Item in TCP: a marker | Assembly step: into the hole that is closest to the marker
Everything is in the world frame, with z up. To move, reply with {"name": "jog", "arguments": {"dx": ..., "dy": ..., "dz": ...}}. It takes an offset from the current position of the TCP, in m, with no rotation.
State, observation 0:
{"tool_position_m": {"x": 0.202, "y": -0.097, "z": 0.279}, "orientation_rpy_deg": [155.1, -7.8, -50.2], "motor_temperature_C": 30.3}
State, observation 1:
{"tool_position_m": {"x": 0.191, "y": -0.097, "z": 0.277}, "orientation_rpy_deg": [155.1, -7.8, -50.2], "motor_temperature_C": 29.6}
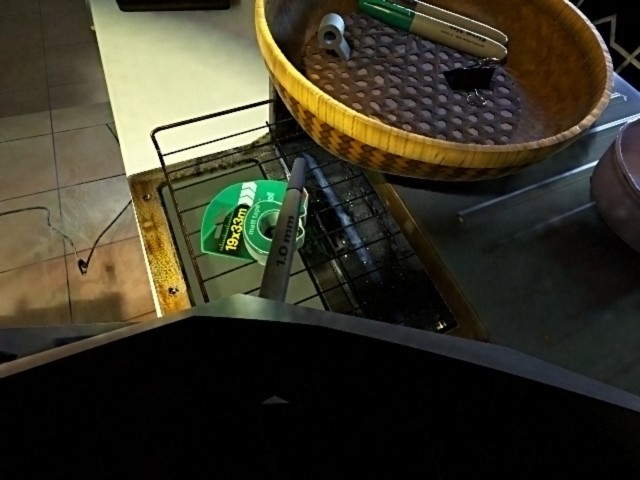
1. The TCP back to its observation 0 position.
{"name": "jog", "arguments": {"dx": 0.011, "dy": 0.000, "dz": 0.002}}
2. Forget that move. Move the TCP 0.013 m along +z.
{"name": "jog", "arguments": {"dx": 0.000, "dy": 0.000, "dz": 0.013}}
